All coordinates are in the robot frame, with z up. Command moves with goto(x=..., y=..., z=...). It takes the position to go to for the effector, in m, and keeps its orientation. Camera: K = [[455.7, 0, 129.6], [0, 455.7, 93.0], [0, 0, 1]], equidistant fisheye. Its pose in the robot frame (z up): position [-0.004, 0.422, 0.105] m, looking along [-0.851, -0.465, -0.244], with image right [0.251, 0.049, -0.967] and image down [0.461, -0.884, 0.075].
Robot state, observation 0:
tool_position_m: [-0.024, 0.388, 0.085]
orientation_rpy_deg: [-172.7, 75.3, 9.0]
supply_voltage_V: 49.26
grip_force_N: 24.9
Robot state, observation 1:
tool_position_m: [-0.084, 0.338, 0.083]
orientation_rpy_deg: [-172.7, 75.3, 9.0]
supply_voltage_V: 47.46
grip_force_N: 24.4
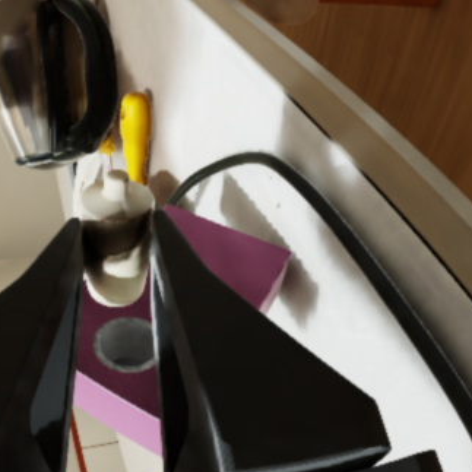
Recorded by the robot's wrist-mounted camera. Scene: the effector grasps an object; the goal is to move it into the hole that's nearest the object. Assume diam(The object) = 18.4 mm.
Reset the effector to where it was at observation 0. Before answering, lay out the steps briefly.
Now at [-0.084, 0.338, 0.083]
Move by [0.060, 0.050, 0.002]
x: -0.084 + 0.060 = -0.024
y: 0.338 + 0.050 = 0.388
z: 0.083 + 0.002 = 0.085
So: goto(x=-0.024, y=0.388, z=0.085)
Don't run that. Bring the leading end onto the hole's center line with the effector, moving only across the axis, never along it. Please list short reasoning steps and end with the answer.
Now at [-0.084, 0.338, 0.083]
Move by [-0.001, 0.000, -0.005]
x: -0.084 - 0.001 = -0.085
y: 0.338 + 0.000 = 0.338
z: 0.083 - 0.005 = 0.078
So: goto(x=-0.085, y=0.338, z=0.078)
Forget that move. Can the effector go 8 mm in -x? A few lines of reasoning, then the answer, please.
Now at [-0.084, 0.338, 0.083]
Move by [-0.008, 0.000, 0.000]
x: -0.084 - 0.008 = -0.092
y: 0.338 + 0.000 = 0.338
z: 0.083 + 0.000 = 0.083
So: goto(x=-0.092, y=0.338, z=0.083)
